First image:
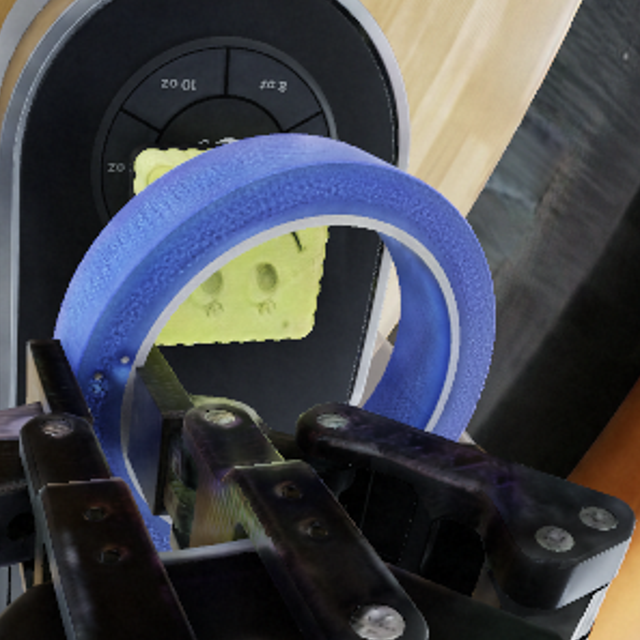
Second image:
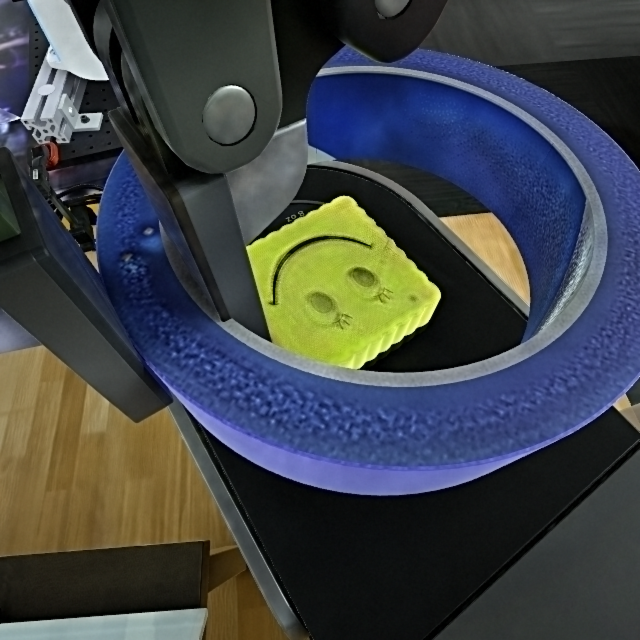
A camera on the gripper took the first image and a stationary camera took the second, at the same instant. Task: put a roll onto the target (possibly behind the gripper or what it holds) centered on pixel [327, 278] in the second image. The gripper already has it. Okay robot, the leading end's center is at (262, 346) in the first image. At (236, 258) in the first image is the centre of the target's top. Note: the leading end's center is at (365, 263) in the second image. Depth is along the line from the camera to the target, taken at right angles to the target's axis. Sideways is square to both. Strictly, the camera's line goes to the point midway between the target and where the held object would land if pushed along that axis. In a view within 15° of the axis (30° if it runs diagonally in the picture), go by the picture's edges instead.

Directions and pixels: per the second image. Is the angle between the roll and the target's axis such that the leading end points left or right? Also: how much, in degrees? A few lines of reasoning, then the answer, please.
Leading end at (365, 263)
20 mm back along its center line: (375, 200)
If it were straight, that would be at (374, 205)
The difference has a component of 0.9 px right
At about 5.11 px/mm, that's 0.9 / 5.11 = 0.2 mm
Its rear end leans asin(0.2 / 20) = 1° that way, so its leading end points left
Final answer: left, 1°

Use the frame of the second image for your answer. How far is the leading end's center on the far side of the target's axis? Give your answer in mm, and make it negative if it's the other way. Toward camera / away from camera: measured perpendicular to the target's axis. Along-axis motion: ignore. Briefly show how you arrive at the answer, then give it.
The second image: leading end at (365, 263), target at (327, 278)
The first image: leading end at (262, 346), target at (236, 258)
Let g be the gap along the axis, d the offset away from the second image's camera, and s the offset to the right in the second image
s ≈ 9.7 mm
In the second image it looks 3.6 mm out along the axis: 0.54 g + 0.84 d - 0.06 s = 3.6
In the first image it looks -7.2 mm across the axis (right is positive): 0.98 d + 0.19 s = -7.2
Solving: g = 22.1 mm, d = -9.2 mm
Final answer: -9.2

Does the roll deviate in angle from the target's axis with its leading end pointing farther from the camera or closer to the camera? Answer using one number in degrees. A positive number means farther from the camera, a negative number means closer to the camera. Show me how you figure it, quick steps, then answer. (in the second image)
Leading end at (365, 263)
20 mm back along its center line: (375, 200)
If it were straight, that would be at (374, 205)
The difference has a component of 5.2 px farther from the camera
At about 3.86 px/mm, that's 5.2 / 3.86 = 1.3 mm
Its rear end leans asin(1.3 / 20) = 4° that way, so its leading end points closer to the camera
Final answer: -4

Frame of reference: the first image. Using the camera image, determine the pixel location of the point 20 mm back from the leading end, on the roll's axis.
(295, 387)

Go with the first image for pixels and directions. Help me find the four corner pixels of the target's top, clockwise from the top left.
(145, 164), (339, 163), (312, 339), (132, 349)

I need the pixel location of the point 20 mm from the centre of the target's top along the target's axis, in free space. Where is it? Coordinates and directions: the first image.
(261, 293)

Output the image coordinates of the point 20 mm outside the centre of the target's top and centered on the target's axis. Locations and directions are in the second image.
(328, 236)

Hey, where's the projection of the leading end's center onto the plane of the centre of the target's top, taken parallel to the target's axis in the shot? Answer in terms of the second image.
(358, 307)

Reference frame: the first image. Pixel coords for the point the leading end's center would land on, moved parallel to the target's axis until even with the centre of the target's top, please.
(236, 305)
